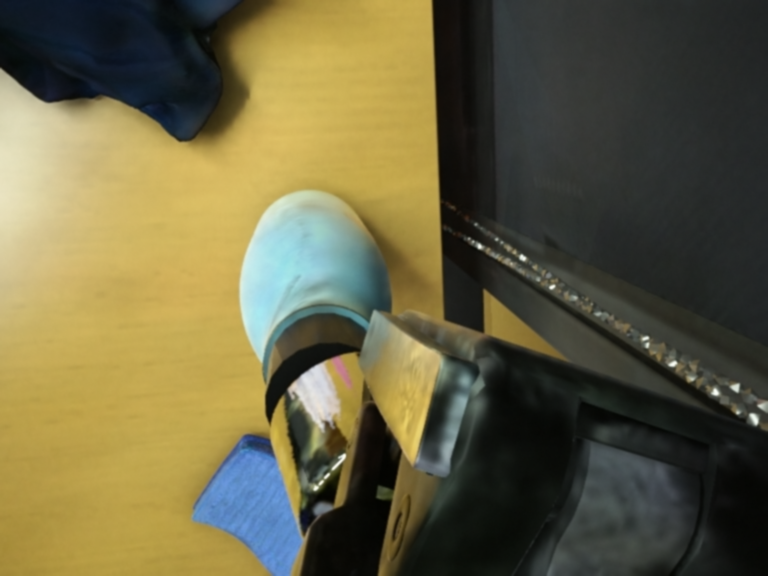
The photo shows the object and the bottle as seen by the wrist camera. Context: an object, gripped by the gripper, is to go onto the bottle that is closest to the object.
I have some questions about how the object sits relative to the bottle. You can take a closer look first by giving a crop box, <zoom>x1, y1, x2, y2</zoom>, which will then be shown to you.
<zoom>200, 270, 460, 530</zoom>
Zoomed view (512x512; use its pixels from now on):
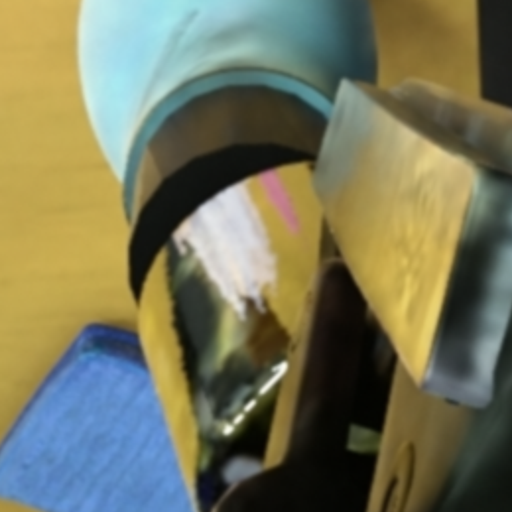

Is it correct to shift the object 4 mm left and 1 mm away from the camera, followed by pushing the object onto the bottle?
Not yet. Tilt the object's tail end 11° left and 18° towards the camera, pivoting on its leading end. Then make that move, and push it straight on.
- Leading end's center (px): [292, 290]
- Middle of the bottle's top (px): [254, 261]
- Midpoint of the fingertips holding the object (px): [359, 318]
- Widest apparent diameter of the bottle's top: 252 px
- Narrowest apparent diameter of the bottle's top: 232 px
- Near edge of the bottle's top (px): [236, 142]
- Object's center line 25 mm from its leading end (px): [361, 434]
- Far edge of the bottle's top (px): [271, 375]
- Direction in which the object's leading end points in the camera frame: [-0.35, -0.47, 0.81]

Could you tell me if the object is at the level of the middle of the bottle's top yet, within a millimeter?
No
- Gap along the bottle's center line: 12 mm
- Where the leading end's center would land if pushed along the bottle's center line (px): [285, 252]
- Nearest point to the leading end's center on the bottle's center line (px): [258, 301]
